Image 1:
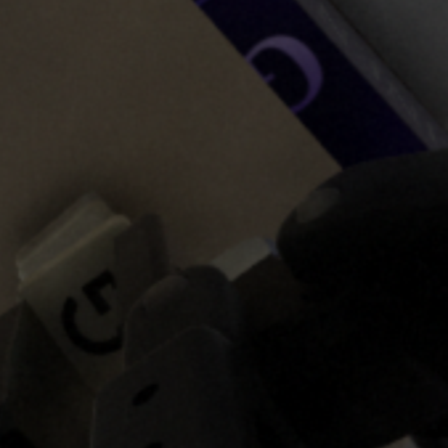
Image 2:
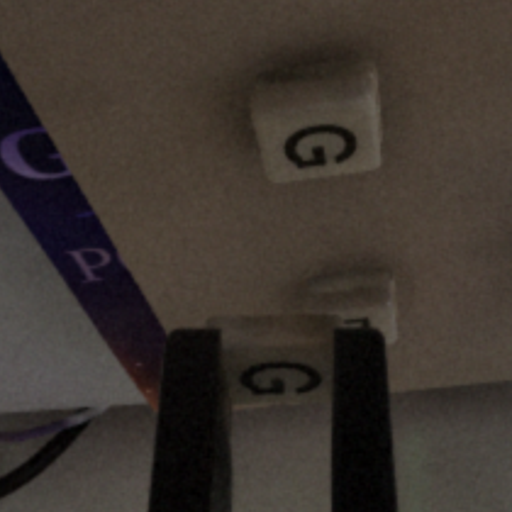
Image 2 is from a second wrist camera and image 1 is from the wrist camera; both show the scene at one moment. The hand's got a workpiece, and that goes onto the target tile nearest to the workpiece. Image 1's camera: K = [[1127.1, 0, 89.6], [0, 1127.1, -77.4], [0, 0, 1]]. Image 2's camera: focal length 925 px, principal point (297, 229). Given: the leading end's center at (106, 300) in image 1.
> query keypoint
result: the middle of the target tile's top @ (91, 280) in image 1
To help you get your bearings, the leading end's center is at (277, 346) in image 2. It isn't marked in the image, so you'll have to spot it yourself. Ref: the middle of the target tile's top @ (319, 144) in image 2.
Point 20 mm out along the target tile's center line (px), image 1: (82, 325)
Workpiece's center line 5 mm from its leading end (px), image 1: (106, 313)
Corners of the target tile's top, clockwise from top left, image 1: (13, 273), (96, 202), (169, 287), (85, 357)
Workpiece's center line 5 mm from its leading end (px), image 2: (277, 377)
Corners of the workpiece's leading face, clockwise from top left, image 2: (203, 315), (344, 312), (343, 374), (218, 376)
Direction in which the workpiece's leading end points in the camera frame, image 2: [0.00, -0.82, 0.57]
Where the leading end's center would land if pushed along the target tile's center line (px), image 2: (266, 166)
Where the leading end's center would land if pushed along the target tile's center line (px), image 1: (116, 230)
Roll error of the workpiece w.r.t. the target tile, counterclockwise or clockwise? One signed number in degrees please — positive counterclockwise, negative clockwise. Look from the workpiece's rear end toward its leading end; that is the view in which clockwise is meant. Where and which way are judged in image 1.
-6
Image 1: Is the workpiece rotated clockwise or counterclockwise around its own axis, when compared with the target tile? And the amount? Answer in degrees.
6° clockwise
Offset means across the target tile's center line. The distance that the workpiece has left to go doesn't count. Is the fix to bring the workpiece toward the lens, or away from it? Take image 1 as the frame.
Away from the lens, 9 mm.
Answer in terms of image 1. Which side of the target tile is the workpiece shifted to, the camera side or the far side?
The camera side, 9 mm.
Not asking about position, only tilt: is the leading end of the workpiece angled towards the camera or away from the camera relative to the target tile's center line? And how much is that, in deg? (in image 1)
1° away
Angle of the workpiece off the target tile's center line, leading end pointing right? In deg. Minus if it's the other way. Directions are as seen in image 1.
-4
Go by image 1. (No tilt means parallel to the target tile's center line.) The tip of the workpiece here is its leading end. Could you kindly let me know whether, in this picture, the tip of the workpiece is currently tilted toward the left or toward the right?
The tip is tilted toward the left.
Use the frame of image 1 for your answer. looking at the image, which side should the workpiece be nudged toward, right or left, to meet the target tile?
left
